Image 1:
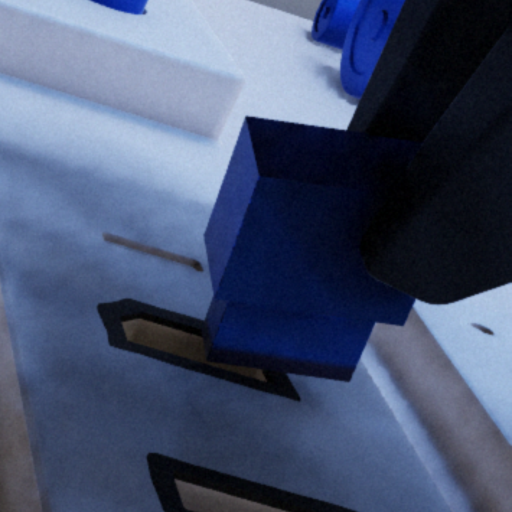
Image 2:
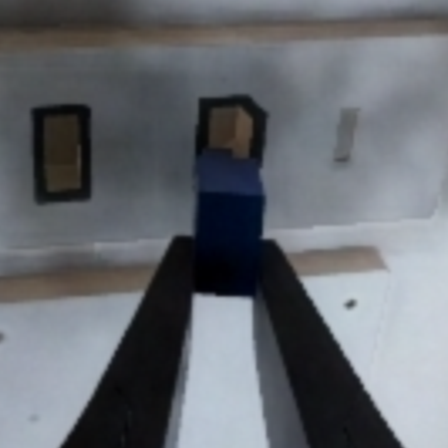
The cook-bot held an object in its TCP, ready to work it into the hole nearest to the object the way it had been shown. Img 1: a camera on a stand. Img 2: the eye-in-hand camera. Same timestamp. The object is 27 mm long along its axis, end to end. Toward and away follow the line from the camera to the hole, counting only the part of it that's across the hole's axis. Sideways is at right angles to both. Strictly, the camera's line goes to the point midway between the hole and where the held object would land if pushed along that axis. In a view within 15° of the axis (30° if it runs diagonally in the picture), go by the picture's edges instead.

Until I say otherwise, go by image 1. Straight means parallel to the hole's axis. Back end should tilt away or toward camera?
away
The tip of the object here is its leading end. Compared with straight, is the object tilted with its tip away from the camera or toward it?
It's tilted with its tip away from the camera.
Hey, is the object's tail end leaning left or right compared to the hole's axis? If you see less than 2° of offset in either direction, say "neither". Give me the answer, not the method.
left
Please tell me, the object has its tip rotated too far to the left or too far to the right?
Too far to the right.
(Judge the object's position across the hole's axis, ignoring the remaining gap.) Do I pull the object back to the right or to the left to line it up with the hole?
left
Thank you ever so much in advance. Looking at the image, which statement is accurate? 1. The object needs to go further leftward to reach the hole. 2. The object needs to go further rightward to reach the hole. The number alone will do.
1
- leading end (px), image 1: [273, 349]
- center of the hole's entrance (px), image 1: [193, 343]
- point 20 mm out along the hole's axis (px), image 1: [266, 193]
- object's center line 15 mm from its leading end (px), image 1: [314, 247]
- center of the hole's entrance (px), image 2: [230, 143]
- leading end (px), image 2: [221, 182]
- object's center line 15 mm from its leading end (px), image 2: [224, 215]
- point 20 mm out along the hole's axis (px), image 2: [257, 197]
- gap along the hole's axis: 3.0 mm
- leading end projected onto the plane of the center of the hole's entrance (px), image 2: [217, 175]
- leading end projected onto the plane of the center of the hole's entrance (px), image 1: [262, 371]
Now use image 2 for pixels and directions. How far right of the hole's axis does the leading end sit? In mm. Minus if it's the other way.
-5.6
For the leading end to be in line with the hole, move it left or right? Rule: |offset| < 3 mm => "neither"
right
